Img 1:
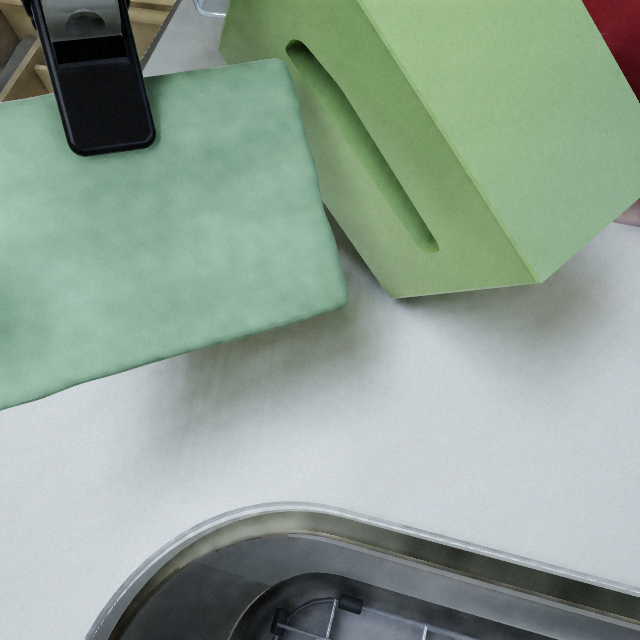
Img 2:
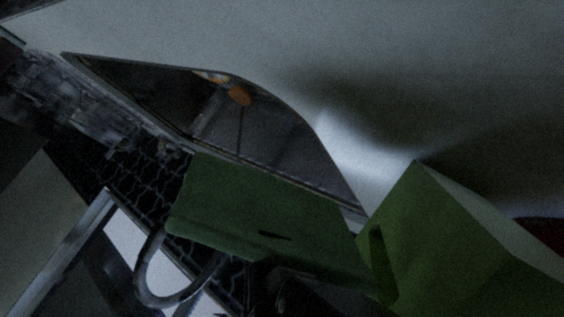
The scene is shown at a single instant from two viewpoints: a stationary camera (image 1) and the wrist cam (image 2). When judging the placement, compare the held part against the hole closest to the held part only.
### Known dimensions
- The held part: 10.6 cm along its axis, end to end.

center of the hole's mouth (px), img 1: (365, 148)
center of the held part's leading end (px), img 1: (318, 181)
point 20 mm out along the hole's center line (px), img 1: (316, 184)
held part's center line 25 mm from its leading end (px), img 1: (239, 199)
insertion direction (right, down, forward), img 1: [0.76, -0.60, 0.23]
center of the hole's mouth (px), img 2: (378, 259)
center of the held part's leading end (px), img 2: (351, 243)
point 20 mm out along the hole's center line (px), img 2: (349, 241)
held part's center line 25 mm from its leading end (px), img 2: (316, 231)
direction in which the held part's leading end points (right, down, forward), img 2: [0.89, 0.36, 0.26]
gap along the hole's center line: 18.6 mm
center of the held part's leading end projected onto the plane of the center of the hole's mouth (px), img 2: (378, 258)
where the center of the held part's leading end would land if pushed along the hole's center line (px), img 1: (364, 148)
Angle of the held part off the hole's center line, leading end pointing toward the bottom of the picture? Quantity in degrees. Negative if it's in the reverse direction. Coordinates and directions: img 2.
-10
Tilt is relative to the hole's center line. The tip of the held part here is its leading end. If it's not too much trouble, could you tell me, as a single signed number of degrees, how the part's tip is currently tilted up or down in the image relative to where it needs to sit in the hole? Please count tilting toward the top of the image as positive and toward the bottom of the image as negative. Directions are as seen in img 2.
+10°
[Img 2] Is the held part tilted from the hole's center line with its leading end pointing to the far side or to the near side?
far side
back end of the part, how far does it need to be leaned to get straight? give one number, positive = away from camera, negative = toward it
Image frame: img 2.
+18°
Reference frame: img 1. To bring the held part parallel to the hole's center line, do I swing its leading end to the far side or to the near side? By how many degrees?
1° to the near side
